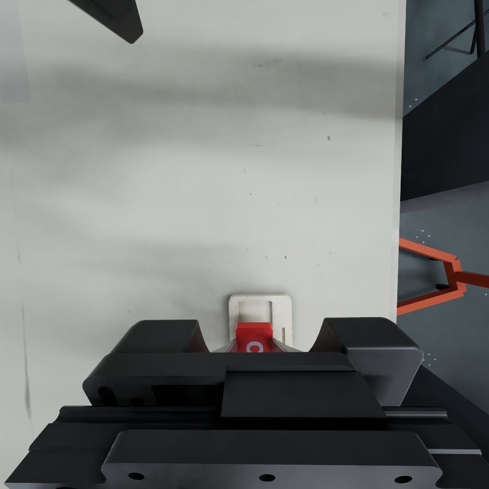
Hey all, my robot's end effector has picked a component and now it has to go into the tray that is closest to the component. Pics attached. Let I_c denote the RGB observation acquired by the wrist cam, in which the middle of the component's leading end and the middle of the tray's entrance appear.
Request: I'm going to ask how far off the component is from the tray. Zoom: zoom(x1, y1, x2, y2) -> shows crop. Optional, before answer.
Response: zoom(190, 260, 320, 390)
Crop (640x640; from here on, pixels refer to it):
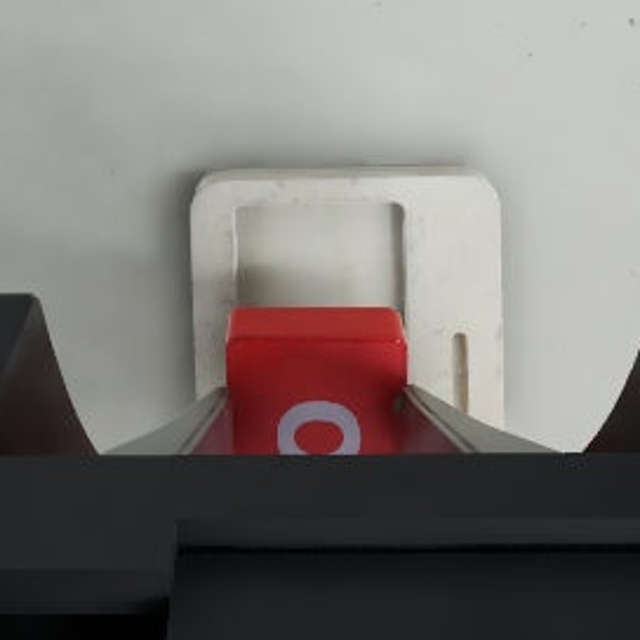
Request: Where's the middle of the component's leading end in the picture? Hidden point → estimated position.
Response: (315, 386)
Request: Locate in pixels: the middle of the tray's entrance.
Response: (323, 373)
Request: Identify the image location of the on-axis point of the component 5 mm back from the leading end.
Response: (316, 405)
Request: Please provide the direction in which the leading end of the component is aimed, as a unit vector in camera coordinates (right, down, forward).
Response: [0.02, -0.12, 0.99]
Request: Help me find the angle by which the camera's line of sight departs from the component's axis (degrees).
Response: 36.3
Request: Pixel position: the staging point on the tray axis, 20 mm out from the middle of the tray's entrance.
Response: (327, 440)
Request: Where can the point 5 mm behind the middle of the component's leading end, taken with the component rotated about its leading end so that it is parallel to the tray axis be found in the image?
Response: (316, 403)
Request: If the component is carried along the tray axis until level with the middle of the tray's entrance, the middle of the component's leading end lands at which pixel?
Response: (314, 350)
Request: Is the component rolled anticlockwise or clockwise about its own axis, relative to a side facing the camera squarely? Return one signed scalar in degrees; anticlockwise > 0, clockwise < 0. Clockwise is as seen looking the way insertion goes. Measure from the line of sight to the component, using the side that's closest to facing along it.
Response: -2.4
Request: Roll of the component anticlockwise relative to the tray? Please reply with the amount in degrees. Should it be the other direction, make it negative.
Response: -1.2
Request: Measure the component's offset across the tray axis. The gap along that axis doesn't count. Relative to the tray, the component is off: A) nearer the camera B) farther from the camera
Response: A
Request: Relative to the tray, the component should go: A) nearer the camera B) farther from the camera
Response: B
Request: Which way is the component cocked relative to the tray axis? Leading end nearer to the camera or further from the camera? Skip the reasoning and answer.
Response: nearer
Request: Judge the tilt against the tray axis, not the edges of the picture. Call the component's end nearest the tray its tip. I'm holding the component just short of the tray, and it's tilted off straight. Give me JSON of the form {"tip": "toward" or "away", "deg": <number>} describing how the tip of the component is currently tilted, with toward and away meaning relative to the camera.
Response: {"tip": "toward", "deg": 4.4}
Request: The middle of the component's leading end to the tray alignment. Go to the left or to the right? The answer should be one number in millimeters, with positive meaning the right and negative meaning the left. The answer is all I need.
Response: 1.7
